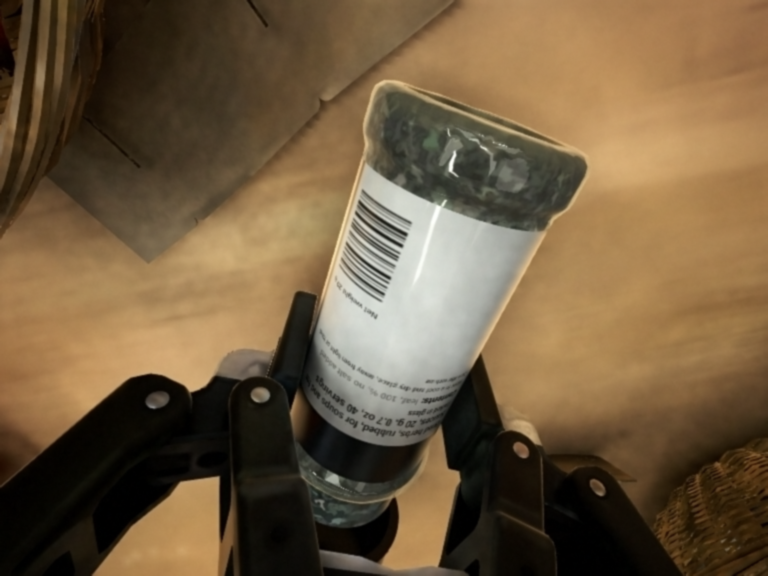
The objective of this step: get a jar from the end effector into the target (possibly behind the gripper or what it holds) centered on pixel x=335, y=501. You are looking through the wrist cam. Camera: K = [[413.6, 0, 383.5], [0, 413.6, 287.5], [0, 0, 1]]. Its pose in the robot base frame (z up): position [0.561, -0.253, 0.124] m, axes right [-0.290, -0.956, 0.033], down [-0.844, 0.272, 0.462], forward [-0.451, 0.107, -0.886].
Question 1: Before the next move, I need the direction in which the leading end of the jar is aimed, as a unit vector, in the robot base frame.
[-0.82, 0.57, -0.04]
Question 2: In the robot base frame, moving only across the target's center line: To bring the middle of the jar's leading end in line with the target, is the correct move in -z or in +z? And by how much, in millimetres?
+z, 0.6 mm
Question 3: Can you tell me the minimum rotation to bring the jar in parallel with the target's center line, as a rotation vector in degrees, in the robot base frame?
[1, 2, 1]
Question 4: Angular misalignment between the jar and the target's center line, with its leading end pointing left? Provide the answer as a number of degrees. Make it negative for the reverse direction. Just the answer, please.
1
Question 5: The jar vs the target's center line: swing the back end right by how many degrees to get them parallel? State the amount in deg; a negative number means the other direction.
-1
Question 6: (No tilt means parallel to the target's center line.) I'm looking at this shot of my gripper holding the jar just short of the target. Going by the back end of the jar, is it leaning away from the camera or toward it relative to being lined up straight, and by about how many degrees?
Toward the camera, 2°
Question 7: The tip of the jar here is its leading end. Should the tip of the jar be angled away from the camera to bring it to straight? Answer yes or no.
no
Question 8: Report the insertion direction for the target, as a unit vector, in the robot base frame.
[-0.83, 0.56, 0.00]
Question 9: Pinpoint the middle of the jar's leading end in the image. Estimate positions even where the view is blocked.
[339, 468]
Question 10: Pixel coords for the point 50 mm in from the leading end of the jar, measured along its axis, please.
[383, 362]
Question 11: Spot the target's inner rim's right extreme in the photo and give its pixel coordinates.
[389, 524]
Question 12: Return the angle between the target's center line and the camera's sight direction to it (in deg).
37 degrees
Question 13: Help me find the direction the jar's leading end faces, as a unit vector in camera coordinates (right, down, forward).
[-0.31, 0.83, 0.47]
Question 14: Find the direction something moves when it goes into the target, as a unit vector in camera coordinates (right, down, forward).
[-0.30, 0.85, 0.43]
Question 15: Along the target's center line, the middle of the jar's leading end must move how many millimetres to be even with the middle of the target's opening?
16.9 mm
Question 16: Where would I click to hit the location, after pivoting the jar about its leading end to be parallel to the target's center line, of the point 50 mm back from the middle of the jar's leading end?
[381, 357]
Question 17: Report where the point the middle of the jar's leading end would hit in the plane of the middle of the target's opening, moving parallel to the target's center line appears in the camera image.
[327, 498]
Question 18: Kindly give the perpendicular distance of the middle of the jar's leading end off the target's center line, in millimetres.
2.8 mm
